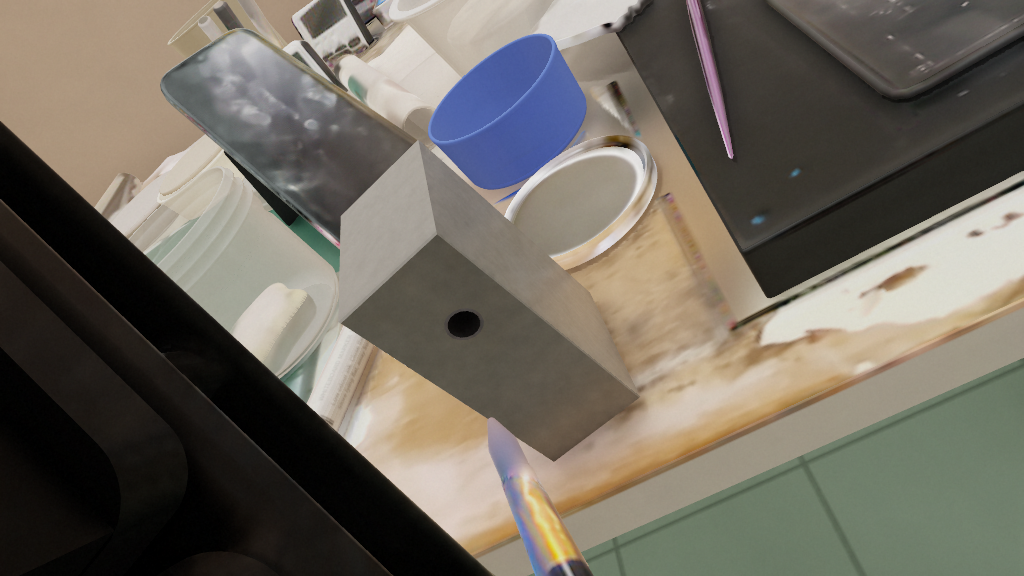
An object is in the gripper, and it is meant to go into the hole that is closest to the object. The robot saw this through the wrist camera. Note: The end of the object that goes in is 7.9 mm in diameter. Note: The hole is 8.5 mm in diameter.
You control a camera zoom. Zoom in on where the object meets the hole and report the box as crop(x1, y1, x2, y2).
crop(360, 260, 650, 550)
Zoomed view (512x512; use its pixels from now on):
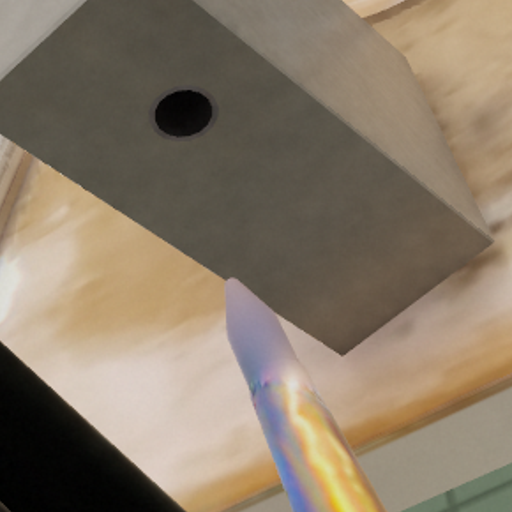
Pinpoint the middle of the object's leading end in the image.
x=231, y=284
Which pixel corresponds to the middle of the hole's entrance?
x=183, y=113
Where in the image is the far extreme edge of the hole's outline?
x=188, y=136
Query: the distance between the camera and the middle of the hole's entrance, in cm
18.2 cm
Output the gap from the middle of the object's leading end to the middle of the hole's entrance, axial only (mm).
28.0 mm
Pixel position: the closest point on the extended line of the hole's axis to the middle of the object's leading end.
x=212, y=246
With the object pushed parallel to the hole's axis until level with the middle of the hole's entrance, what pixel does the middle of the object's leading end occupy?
x=201, y=150
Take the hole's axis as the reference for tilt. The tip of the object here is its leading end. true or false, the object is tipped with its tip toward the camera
false
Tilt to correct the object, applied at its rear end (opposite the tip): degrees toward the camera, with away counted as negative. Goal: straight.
-11°
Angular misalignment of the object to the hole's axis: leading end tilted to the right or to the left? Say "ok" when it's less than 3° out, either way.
left
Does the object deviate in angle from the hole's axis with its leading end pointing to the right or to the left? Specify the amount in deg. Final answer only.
left, 7°
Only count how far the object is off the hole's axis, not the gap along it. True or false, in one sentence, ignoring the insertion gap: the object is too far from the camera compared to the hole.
True, it is too far from the camera.
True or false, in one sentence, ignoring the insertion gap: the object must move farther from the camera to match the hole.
False, it must not move farther from the camera.
